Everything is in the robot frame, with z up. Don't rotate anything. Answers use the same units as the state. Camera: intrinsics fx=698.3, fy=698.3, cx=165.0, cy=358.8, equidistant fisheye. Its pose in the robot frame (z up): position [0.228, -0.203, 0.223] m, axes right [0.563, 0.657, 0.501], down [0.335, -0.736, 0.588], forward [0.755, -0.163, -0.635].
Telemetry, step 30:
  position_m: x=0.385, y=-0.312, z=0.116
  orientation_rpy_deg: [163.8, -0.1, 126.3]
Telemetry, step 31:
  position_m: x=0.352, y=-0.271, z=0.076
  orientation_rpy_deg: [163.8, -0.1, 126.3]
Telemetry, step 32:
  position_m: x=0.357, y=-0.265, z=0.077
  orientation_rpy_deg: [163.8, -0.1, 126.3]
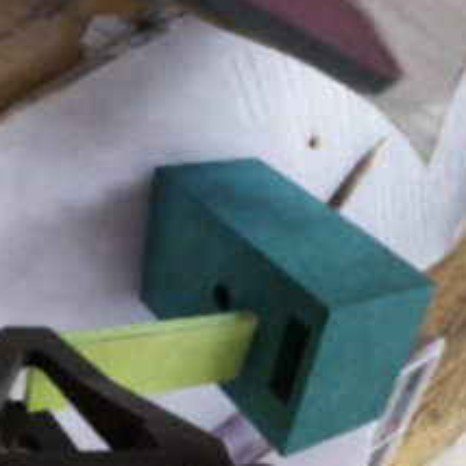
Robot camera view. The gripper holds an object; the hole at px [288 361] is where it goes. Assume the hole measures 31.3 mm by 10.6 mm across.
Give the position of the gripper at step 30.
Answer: x=0.385, y=-0.312, z=0.116

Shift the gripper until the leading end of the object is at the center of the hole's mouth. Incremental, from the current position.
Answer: x=-0.003, y=0.007, z=0.019

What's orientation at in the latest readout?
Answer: [163.8, -0.1, 126.3]
